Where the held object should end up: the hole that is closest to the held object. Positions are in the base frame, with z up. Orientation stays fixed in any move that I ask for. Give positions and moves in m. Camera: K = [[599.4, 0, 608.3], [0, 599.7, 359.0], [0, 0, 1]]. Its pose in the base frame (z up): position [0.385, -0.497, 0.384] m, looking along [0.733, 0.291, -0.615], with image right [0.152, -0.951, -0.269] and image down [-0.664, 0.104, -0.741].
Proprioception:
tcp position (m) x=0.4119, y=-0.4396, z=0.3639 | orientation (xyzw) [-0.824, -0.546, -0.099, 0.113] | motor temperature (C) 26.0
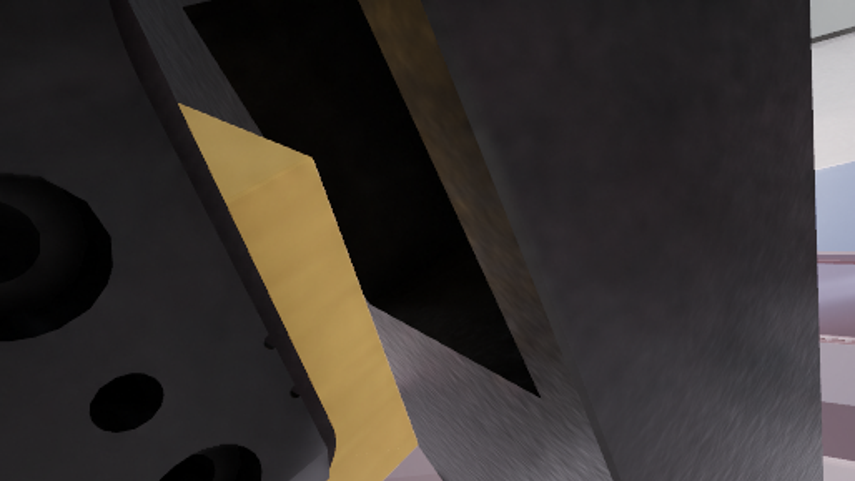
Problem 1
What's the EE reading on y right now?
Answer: -0.4396 m
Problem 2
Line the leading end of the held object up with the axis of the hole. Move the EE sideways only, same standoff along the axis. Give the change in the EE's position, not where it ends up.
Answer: x=-0.0040, y=-0.0059, z=0.0022
